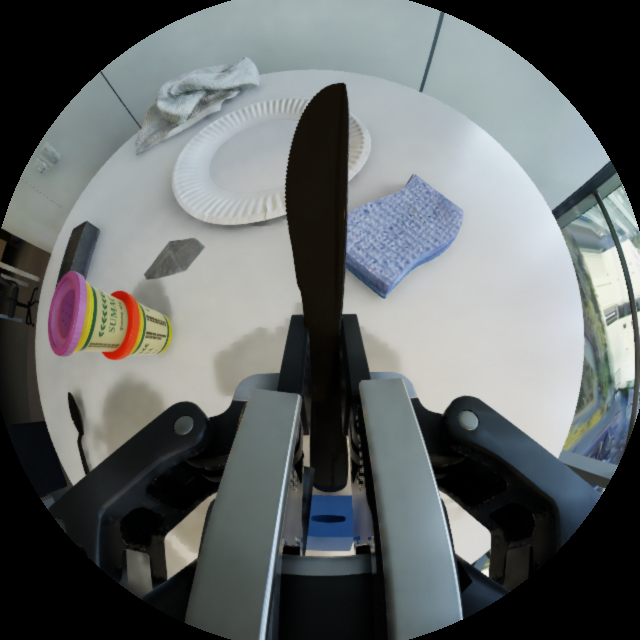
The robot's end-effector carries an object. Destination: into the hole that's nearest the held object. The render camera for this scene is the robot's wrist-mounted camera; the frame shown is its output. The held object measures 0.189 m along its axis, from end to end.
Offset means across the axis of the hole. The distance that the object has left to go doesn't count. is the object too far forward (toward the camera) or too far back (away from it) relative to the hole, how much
too far back, 7.0 mm
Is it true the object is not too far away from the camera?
No
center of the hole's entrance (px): (328, 518)
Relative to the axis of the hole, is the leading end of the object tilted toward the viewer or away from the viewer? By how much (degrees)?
away, 0.8 deg
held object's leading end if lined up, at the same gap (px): (328, 500)
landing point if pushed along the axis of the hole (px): (328, 510)
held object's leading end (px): (329, 491)
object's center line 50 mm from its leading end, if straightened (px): (330, 434)
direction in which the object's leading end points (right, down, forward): [0.03, 0.96, 0.29]
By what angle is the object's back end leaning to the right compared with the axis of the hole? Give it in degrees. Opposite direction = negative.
-0.7
